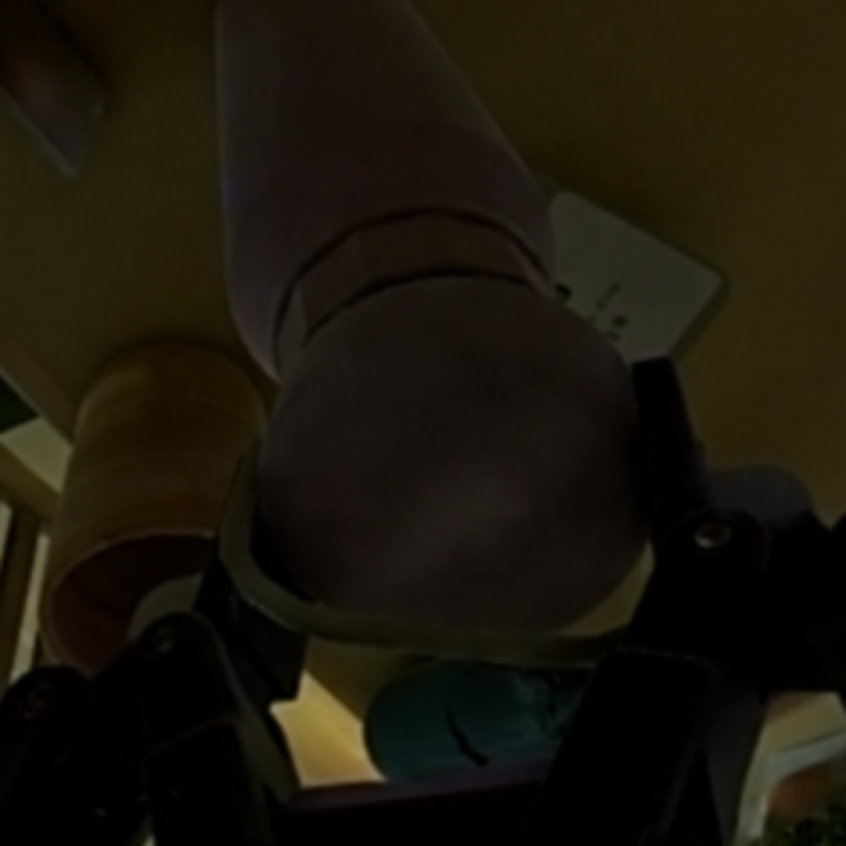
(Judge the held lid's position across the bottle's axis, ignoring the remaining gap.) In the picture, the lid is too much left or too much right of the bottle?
Too much right

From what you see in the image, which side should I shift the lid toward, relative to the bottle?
The left

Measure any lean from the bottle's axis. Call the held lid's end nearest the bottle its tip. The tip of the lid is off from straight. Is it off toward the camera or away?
away

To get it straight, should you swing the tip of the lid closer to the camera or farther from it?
closer

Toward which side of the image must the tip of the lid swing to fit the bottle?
Left

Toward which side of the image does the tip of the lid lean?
Right

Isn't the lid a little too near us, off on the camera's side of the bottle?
Yes

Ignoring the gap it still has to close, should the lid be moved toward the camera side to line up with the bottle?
No
